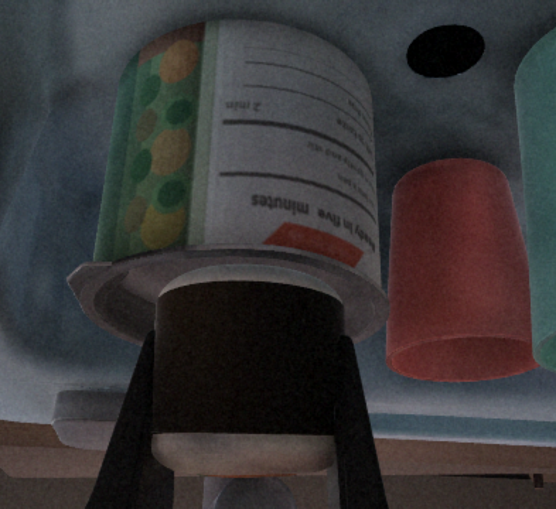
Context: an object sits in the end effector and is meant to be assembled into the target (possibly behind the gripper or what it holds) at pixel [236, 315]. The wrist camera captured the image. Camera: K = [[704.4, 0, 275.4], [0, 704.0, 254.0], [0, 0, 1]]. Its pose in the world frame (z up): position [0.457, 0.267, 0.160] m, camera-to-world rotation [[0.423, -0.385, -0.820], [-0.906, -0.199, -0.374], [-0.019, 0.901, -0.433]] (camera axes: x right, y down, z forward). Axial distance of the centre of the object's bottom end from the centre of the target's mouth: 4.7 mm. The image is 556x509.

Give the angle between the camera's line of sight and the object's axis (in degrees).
75 degrees

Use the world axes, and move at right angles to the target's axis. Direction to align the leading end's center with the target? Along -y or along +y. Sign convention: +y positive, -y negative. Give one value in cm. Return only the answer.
-0.82

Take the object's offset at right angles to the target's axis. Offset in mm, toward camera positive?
29.1 mm

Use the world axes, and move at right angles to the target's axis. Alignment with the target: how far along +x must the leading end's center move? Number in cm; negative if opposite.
-2.80

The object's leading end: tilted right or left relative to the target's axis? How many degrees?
Left, 1 degree

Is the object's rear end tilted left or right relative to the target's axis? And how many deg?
Right, 1 degree

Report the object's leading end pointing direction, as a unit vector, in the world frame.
[0.12, 0.07, -0.99]

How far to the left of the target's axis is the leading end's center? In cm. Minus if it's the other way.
-0.28

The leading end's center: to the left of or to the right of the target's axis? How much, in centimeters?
Right, 0.28 cm

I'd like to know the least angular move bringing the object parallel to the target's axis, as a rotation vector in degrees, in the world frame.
[-4, 7, 0]

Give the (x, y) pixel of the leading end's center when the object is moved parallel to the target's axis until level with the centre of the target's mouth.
(252, 259)

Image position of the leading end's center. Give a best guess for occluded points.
(252, 282)

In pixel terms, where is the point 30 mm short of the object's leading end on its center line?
(248, 456)

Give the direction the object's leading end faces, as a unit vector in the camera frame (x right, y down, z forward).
[0.01, -0.95, 0.30]

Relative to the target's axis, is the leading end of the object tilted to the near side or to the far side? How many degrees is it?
Near side, 8 degrees

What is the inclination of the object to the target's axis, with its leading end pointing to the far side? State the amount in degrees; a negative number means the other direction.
-8

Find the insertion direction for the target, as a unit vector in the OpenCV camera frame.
[0.02, -0.90, 0.43]

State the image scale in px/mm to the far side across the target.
1.6
